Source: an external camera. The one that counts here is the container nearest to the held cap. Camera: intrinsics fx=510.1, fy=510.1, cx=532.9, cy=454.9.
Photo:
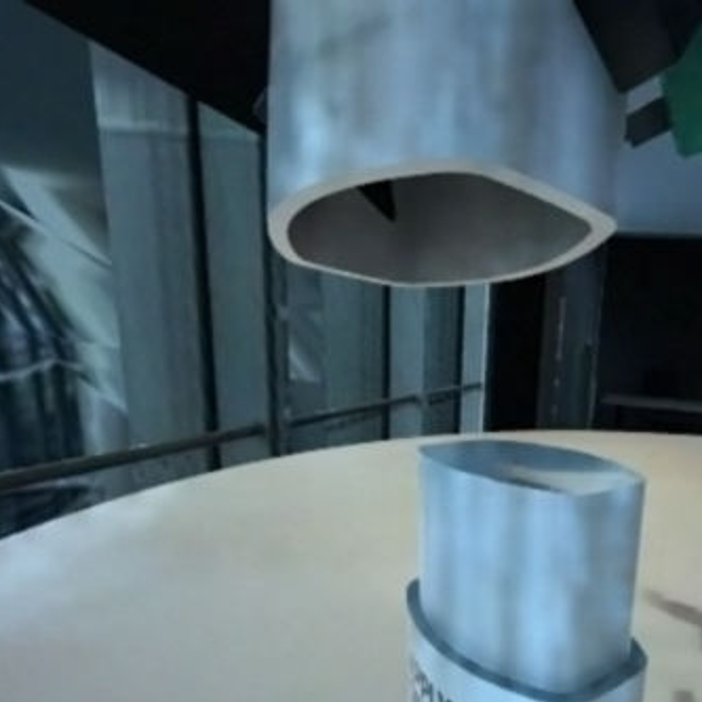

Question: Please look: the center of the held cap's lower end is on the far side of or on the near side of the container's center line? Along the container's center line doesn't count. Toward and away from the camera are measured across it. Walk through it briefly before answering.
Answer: Leading end at [423, 249], container at [520, 458]
Gap along the axis ≈ 27.4 mm
Pushed straight on, it lands at [424, 482]
Its miss has a component of 25.9 px to the near side
Scale that way ≈ 1.69 px/mm
Offset = 25.9 / 1.69 = 15.3 mm
So: near side
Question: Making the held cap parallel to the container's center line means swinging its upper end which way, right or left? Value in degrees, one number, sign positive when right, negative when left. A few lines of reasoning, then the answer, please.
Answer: Leading end at [423, 249]
20 mm back along its center line: [431, 62]
If it were straight, that would be at [423, 46]
The difference has a component of 6.0 px right
At about 9.5 px/mm, that's 6.0 / 9.5 = 0.6 mm
Its upper end leans asin(0.6 / 20) = 2° that way, so its leading end points left
So: -2
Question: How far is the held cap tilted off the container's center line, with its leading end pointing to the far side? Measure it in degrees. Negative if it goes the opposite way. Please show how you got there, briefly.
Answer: If it were straight, the held cap would be seen about 99° from end-on
It's seen about 106° from end-on
Its upper end leans 106 - 99 = 7° to the far side, so its leading end points to the near side
So: -7
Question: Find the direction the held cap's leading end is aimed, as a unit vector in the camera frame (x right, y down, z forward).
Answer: [-0.06, 0.99, 0.08]
